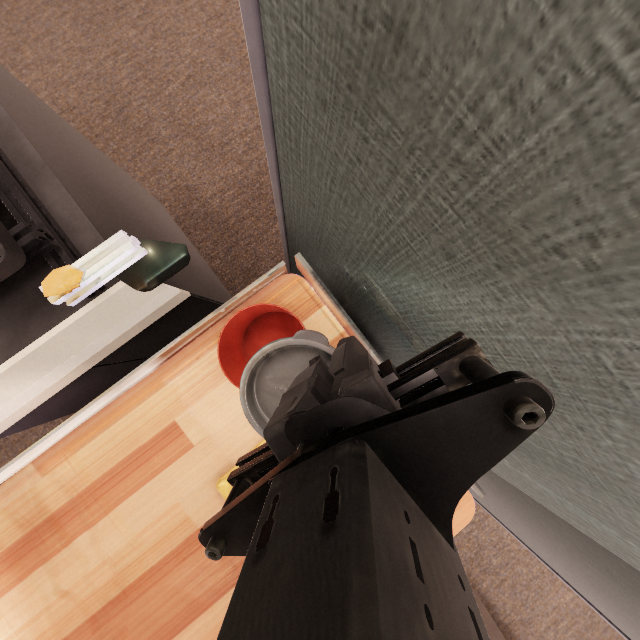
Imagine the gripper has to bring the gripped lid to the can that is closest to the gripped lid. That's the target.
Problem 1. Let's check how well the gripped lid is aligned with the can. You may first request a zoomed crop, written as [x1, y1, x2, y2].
[140, 240, 440, 540]
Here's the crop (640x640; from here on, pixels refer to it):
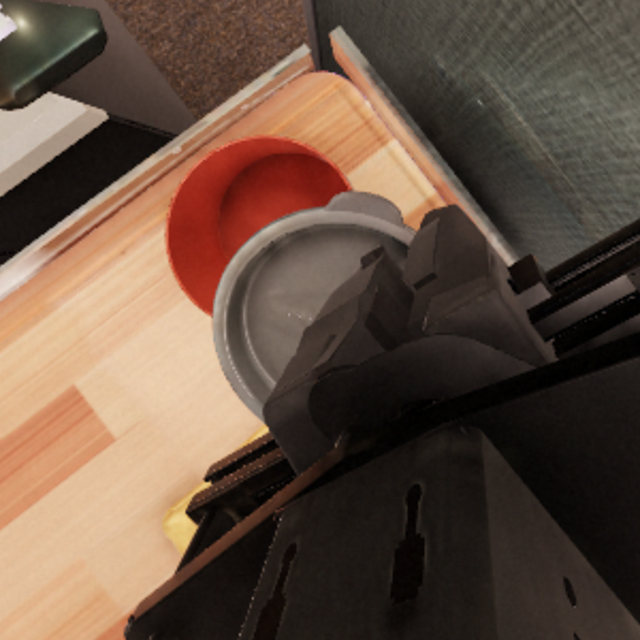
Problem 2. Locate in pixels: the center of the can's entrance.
(264, 232)
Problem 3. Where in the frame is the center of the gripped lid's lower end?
(344, 323)
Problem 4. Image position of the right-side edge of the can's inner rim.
(359, 232)
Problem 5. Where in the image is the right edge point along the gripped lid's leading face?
(452, 329)
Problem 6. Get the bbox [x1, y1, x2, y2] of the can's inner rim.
[169, 139, 358, 327]
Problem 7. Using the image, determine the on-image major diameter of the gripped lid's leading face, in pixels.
213 px
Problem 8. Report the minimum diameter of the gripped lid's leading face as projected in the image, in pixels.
194 px
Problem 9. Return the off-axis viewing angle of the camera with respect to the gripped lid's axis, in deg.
29.9°
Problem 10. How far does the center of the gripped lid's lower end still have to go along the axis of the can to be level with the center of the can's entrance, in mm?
Hard to tell when looking along the axis: roughly 20 to 37 mm. A side view would settle it.
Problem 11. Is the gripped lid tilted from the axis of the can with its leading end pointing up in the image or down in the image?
up
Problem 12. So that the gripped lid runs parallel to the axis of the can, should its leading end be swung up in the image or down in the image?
down
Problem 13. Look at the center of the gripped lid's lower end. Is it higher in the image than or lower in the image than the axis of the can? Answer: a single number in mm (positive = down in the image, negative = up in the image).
21
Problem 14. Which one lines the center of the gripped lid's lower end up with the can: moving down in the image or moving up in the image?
up
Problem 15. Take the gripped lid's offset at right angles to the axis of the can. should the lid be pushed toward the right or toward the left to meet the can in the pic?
toward the left
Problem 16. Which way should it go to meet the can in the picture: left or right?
Left
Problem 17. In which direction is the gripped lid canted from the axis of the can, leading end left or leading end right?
right
